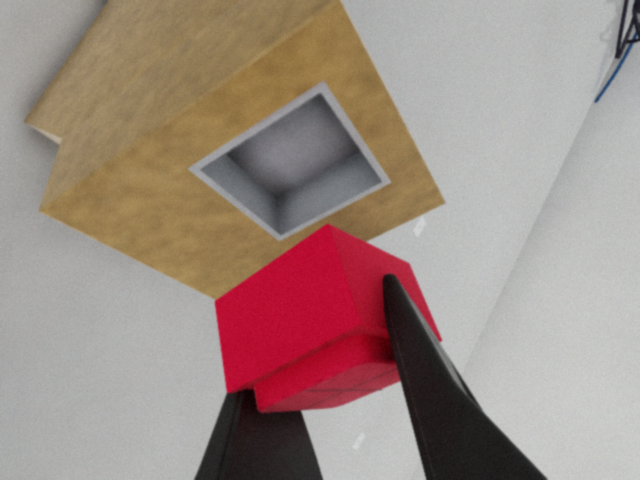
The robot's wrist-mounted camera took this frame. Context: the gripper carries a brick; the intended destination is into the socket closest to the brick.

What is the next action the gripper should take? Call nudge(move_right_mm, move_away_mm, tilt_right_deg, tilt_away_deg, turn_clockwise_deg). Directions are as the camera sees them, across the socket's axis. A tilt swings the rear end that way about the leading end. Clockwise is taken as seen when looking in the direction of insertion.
nudge(0.4, -7.3, -4, -6, 10)
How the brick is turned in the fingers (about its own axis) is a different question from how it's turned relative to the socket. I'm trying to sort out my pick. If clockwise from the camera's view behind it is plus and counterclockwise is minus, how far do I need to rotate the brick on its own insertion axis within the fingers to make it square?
10°
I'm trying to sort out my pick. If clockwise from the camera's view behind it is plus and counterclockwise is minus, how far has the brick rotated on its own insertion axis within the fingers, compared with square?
-10°
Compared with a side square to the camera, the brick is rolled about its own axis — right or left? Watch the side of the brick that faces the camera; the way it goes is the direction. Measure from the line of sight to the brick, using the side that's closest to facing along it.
Left
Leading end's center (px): [316, 280]
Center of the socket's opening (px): [297, 176]
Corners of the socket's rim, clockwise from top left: [199, 169], [320, 92], [382, 181], [280, 235]
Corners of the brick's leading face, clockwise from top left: [213, 300], [327, 222], [409, 262], [309, 319]
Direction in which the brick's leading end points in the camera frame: [-0.25, -0.82, 0.51]
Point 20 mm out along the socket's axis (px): [310, 239]
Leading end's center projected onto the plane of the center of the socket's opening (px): [299, 196]
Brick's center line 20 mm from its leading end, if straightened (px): [334, 368]
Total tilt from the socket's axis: 7 degrees
